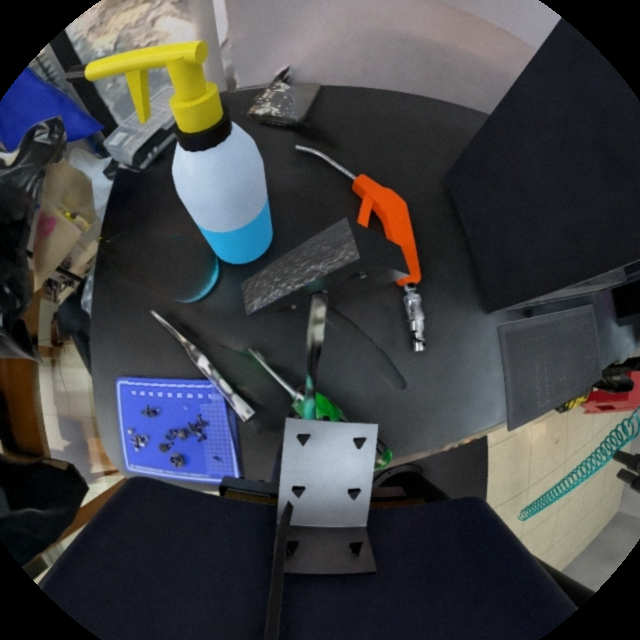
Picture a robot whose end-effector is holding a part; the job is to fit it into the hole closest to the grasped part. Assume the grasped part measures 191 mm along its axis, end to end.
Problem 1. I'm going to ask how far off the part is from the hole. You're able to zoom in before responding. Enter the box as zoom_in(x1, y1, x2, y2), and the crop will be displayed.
zoom_in(280, 280, 380, 380)
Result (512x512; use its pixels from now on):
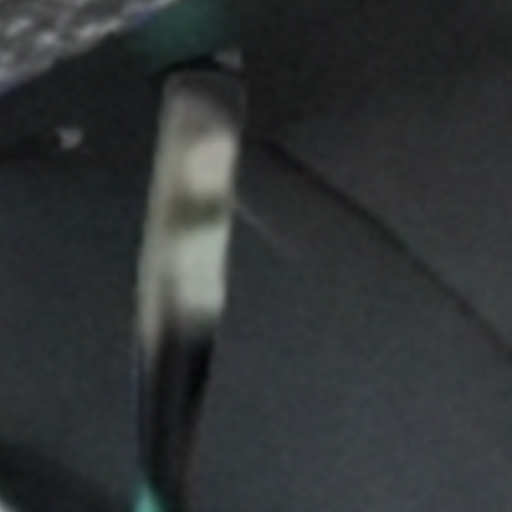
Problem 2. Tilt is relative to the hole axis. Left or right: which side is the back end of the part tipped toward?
Left
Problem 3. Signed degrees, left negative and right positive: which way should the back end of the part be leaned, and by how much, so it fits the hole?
+21°
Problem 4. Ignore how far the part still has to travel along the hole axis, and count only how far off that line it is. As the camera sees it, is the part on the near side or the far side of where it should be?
the near side
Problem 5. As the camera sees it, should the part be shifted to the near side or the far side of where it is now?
the far side
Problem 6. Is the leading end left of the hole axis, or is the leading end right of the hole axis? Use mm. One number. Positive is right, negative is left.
+0.7
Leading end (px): [206, 81]
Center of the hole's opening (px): [199, 70]
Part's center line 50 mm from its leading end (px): [158, 438]
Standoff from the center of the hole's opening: 4.2 mm
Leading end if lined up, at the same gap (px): [205, 97]
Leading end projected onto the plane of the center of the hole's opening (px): [199, 53]
